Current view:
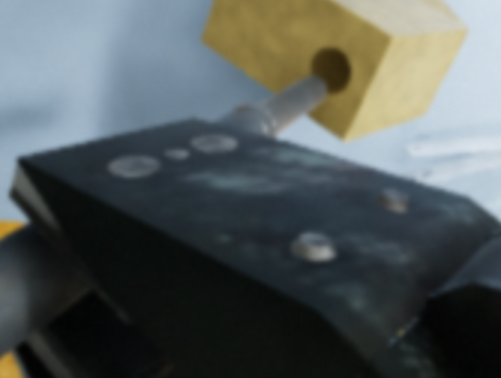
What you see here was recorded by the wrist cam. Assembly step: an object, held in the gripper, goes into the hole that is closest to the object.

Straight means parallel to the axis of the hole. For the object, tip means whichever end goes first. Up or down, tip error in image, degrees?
Up 9°

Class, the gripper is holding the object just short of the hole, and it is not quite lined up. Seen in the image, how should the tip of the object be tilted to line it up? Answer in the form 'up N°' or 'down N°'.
down 9°

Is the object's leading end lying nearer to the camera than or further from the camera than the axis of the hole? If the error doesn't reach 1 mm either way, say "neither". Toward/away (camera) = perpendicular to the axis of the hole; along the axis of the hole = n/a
neither

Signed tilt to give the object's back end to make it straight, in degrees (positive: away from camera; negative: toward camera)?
+10°

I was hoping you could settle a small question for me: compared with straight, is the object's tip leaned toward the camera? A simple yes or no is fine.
No

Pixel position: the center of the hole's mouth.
(330, 70)

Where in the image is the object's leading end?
(314, 88)

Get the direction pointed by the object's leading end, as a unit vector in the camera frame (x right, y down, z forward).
[0.34, -0.34, 0.88]

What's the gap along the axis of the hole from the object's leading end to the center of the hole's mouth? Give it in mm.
8 mm

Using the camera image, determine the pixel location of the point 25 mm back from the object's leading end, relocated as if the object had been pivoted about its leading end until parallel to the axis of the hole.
(241, 103)

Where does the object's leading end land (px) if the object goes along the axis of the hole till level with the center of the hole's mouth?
(334, 84)
